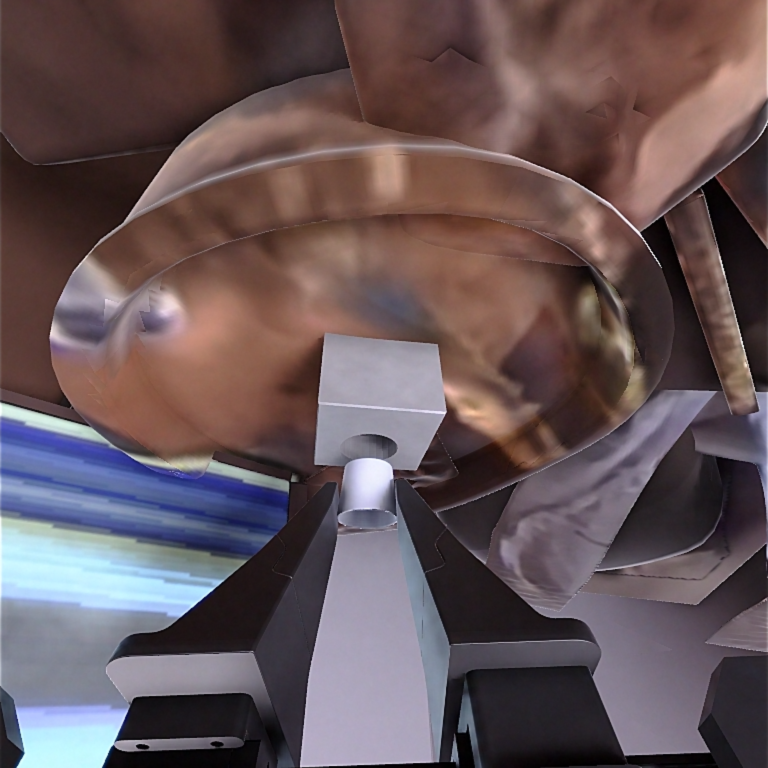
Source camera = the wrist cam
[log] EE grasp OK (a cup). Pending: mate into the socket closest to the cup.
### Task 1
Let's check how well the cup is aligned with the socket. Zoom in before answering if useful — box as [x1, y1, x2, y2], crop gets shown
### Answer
[290, 420, 420, 550]
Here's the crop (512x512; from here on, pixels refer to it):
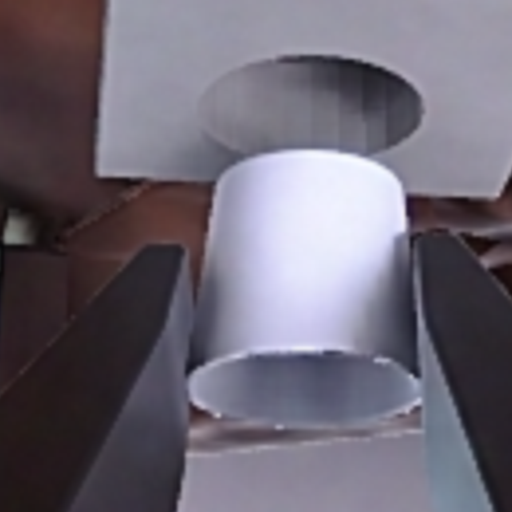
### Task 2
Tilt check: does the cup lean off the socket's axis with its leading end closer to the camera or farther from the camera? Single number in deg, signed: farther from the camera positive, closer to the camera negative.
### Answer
-1
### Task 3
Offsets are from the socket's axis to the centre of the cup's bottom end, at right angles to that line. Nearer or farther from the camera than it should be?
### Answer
farther
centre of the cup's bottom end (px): (309, 189)
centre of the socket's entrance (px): (311, 112)
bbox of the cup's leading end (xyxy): [214, 146, 404, 228]
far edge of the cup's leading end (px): (309, 228)
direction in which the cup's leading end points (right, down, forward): [0.00, -0.81, 0.59]
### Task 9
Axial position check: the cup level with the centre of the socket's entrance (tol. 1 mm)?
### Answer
no
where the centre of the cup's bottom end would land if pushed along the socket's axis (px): (309, 132)
